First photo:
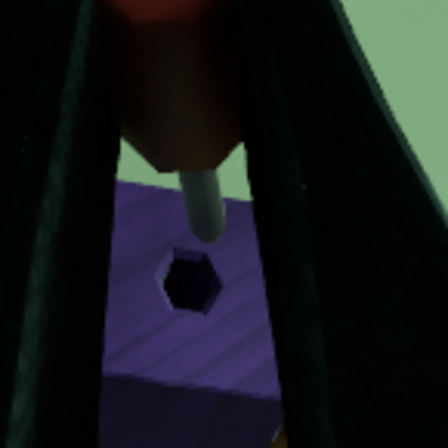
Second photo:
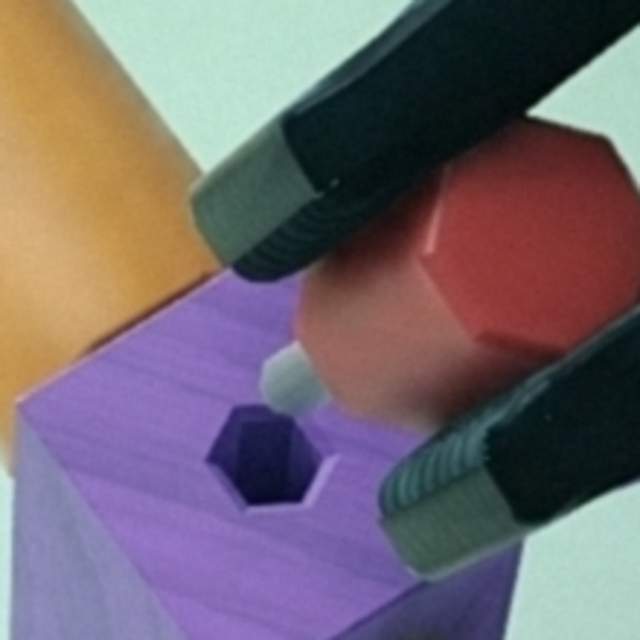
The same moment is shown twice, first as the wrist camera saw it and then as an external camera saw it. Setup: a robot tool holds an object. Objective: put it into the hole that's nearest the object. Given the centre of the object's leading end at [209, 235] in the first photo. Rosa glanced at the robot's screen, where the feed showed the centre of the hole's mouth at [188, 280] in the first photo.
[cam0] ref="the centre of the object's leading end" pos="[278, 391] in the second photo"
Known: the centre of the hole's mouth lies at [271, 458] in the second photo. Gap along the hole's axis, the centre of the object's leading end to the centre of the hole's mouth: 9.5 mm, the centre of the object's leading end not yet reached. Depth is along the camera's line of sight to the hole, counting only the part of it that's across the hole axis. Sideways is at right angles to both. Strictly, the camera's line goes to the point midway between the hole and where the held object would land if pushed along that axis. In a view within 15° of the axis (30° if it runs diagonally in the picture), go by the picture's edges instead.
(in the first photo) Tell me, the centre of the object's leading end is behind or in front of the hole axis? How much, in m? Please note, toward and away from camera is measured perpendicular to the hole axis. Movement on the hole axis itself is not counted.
0.0000 m
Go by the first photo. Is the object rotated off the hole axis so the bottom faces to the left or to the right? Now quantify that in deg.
16° right
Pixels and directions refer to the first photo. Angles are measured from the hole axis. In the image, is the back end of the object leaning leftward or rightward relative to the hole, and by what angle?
Leftward, 16°
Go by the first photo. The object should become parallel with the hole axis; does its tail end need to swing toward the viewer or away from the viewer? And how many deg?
12° away
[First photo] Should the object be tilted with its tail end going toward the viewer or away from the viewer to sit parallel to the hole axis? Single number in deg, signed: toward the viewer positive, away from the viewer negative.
-12
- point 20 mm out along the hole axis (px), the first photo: [231, 178]
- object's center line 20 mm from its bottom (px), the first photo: [191, 135]
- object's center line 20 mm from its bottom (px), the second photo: [382, 331]
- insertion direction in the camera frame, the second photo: [0.01, 0.39, 0.92]
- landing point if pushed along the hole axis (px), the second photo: [271, 455]
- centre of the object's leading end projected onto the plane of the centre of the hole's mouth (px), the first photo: [189, 281]
